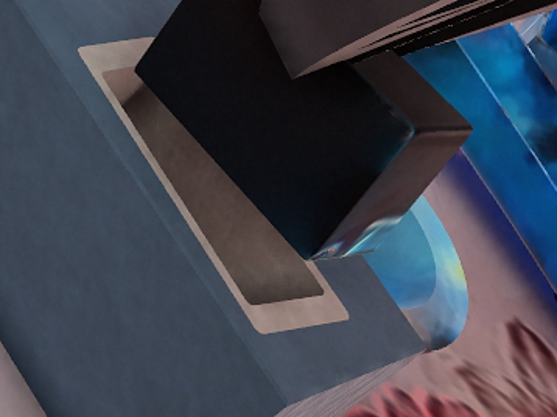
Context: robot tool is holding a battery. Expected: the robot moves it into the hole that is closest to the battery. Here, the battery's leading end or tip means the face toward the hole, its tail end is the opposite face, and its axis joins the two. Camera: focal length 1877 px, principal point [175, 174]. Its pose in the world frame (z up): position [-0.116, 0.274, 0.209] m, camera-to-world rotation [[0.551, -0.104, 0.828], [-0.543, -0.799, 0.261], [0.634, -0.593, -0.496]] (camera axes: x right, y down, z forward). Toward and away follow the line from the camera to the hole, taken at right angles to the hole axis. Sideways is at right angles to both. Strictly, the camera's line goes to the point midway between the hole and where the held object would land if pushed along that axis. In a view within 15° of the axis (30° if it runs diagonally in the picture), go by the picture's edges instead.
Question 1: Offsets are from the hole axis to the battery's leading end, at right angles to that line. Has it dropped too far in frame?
Yes
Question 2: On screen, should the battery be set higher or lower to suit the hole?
higher
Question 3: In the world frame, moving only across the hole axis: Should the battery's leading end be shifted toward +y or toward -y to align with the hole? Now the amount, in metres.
0.0017 m +y
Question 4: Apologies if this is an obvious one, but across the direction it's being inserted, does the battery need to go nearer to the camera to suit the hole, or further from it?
further
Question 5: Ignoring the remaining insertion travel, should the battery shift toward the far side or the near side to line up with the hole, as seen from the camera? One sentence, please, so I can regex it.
It should shift toward the far side.
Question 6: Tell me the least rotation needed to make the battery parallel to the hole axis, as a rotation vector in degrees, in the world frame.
[10, 0, 0]
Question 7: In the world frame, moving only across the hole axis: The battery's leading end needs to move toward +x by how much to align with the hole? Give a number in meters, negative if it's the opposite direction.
0.0004
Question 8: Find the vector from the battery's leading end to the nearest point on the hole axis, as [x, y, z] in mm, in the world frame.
[0.4, 1.7, 0.0]
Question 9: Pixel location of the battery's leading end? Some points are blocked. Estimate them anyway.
[246, 161]
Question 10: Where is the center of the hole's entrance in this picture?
[208, 182]
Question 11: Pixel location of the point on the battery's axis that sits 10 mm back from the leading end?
[284, 112]
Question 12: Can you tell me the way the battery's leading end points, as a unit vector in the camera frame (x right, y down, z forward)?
[-0.53, 0.72, 0.45]
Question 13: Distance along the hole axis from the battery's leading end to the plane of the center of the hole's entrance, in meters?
0.0076 m
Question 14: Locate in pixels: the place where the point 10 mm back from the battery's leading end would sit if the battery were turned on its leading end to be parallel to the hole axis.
[291, 121]
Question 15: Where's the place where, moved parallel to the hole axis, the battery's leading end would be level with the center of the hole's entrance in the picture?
[213, 191]
